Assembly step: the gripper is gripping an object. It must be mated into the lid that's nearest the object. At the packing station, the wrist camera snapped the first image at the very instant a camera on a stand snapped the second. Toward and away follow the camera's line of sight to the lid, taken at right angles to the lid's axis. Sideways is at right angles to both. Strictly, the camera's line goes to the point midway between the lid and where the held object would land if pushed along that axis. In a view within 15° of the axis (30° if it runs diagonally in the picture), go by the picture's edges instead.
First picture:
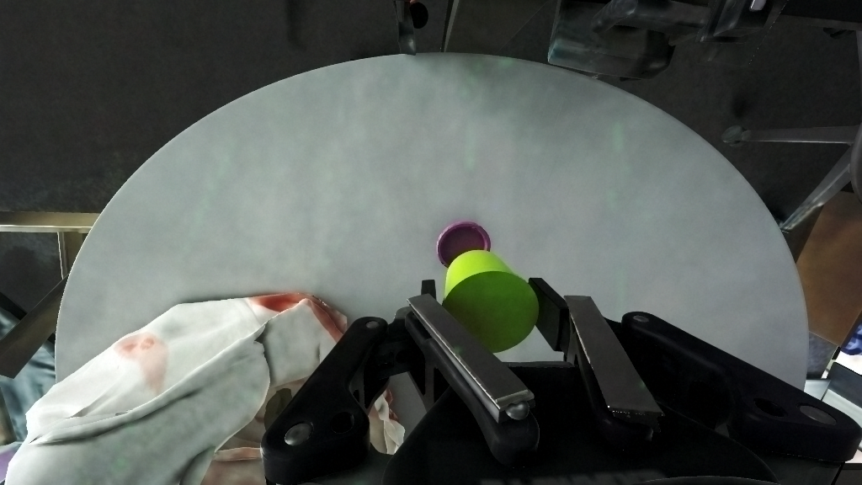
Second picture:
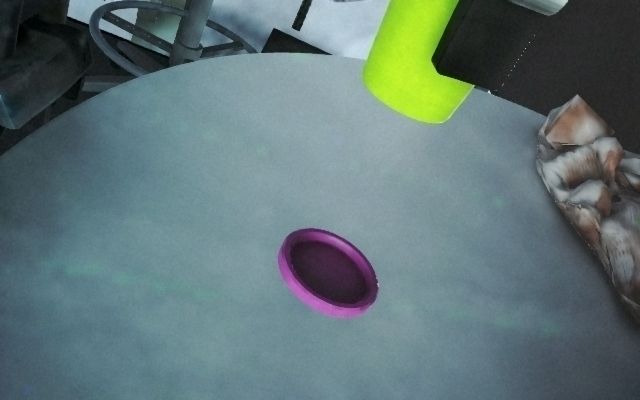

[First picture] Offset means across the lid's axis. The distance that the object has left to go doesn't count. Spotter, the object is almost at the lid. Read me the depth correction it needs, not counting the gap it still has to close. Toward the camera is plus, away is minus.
-11.5 mm

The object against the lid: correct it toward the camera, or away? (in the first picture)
away

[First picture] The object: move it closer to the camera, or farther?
Farther
